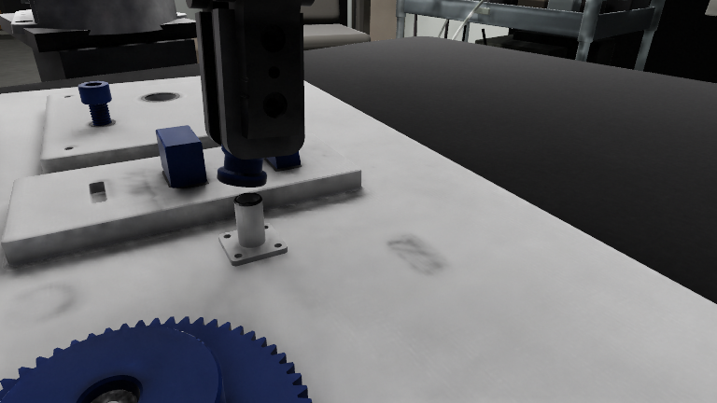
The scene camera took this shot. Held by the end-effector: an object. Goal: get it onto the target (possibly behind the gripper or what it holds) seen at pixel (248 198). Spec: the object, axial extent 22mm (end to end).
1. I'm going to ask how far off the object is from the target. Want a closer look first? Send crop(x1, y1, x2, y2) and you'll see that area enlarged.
crop(200, 140, 300, 240)
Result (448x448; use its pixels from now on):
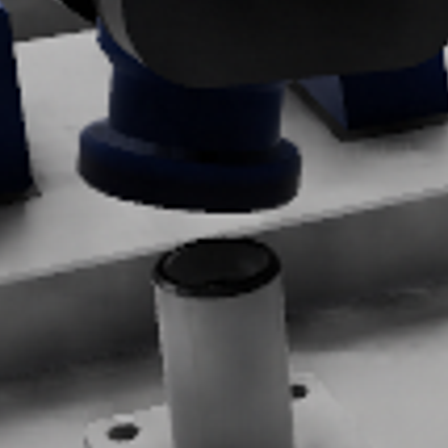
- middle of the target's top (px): (216, 262)
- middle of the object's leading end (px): (188, 186)
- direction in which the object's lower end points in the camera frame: [-0.15, 0.96, 0.24]
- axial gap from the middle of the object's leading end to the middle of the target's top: 4.5 mm
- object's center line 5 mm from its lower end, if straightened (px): (181, 117)
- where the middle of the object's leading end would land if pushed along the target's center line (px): (194, 246)
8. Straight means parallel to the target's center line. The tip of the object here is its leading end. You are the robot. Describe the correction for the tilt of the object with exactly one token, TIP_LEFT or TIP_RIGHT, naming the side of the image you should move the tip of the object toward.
TIP_RIGHT
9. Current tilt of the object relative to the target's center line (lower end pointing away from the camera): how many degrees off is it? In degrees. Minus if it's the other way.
-11
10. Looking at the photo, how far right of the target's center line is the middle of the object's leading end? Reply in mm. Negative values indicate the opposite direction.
-1.3
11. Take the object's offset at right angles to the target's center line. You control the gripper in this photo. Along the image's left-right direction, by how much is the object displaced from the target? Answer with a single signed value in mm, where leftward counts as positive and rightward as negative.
+1.3 mm
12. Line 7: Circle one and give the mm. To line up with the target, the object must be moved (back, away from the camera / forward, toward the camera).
Forward, toward the camera, 2.7 mm
